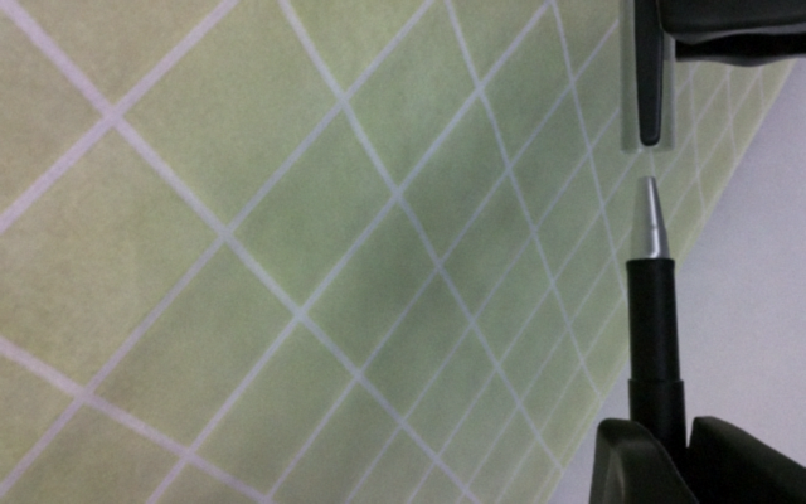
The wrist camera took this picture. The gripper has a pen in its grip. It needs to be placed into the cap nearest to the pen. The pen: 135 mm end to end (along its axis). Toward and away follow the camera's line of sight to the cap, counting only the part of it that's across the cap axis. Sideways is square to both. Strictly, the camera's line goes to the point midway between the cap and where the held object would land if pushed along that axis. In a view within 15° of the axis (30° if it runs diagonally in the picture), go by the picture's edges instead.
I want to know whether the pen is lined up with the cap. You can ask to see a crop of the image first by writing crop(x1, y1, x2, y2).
crop(510, 90, 750, 330)
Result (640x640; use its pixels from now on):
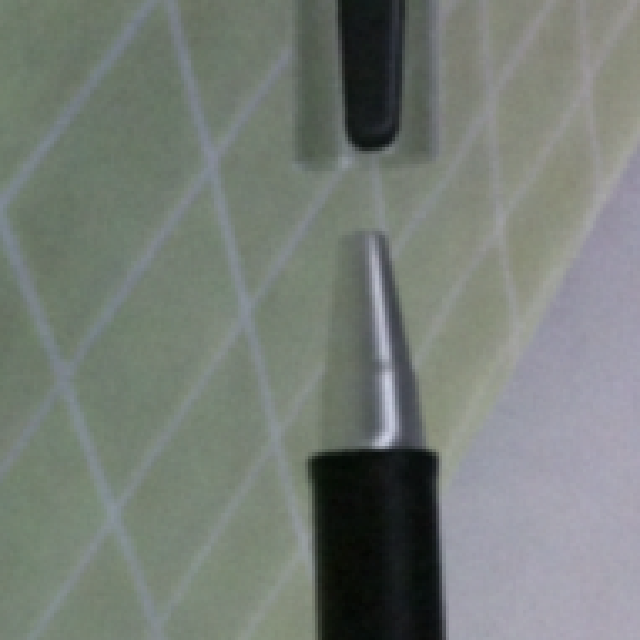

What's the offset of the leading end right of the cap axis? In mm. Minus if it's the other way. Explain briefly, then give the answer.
Leading end at x=361, y=235, cap at x=365, y=163
Gap along the axis ≈ 4.9 mm
Pushed straight in, it lands at x=360, y=163
Its miss has a component of 5.2 px left
Scale that way ≈ 15.37 px/mm
Offset = 5.2 / 15.37 = 0.3 mm
Answer: -0.3
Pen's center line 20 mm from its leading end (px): x=374, y=522
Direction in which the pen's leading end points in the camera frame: [0.00, -0.99, 0.12]
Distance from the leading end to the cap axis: 0.4 mm
